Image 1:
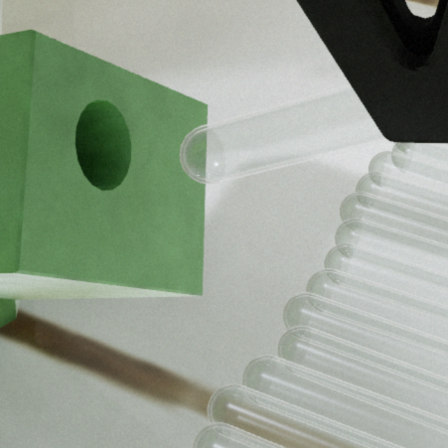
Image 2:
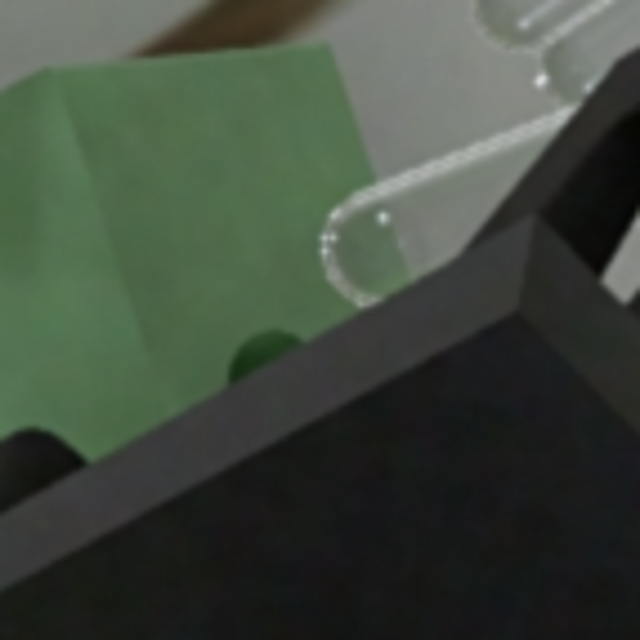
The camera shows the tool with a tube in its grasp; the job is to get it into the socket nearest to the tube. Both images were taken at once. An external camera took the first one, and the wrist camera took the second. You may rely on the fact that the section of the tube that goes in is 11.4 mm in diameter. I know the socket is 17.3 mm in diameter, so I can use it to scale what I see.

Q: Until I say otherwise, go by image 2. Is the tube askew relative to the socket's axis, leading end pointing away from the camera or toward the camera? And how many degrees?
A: Away, 8°
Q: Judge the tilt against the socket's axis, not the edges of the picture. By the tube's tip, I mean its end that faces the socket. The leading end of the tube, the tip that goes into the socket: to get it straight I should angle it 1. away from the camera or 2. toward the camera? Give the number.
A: 2
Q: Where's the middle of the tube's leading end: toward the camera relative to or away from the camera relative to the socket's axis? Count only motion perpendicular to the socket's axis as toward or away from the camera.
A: Away
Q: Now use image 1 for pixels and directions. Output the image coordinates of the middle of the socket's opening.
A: (104, 145)
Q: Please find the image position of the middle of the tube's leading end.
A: (185, 160)
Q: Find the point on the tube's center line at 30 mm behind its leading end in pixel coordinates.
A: (321, 125)
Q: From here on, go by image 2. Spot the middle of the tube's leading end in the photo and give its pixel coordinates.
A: (343, 263)
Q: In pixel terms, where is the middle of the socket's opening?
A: (291, 416)
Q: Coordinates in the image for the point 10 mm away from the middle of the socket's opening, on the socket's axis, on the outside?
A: (368, 387)
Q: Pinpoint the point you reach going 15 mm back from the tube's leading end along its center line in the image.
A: (453, 222)
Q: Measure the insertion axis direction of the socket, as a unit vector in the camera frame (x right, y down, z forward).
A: [-0.76, 0.32, 0.56]
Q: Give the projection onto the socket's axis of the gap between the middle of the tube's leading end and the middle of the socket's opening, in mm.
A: 10.5 mm
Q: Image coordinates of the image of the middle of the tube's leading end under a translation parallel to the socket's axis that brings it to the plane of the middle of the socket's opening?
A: (263, 296)
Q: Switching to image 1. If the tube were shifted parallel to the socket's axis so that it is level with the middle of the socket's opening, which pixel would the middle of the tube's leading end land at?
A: (140, 165)
